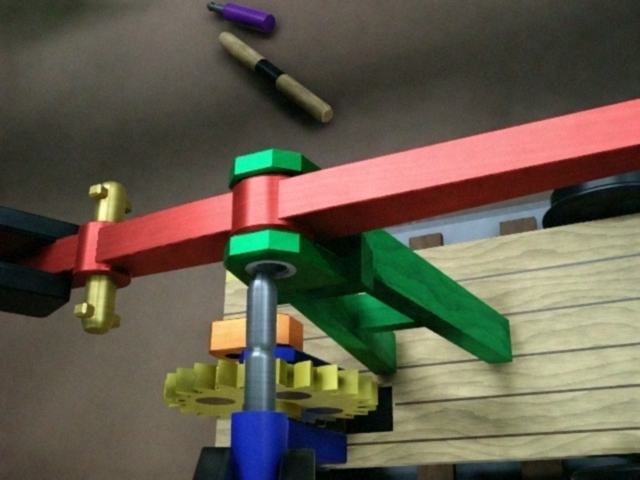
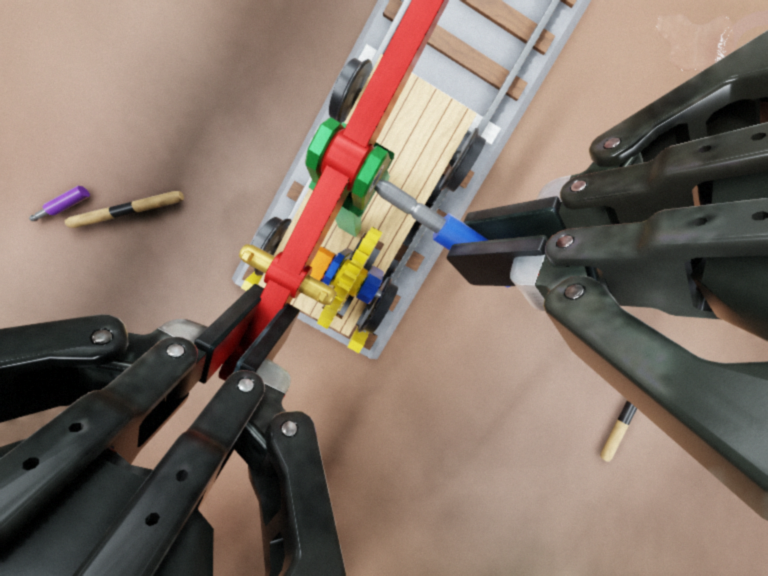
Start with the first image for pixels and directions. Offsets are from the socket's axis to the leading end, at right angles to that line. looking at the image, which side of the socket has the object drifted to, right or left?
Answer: left
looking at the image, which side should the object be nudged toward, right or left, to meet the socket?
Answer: right
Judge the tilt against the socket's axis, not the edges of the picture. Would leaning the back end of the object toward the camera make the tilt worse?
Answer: No
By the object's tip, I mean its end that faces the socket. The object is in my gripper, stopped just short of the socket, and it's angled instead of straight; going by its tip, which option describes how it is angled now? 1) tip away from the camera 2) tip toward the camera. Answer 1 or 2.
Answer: 2
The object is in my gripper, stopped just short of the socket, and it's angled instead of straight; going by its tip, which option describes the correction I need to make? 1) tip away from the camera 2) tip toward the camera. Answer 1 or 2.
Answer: 1
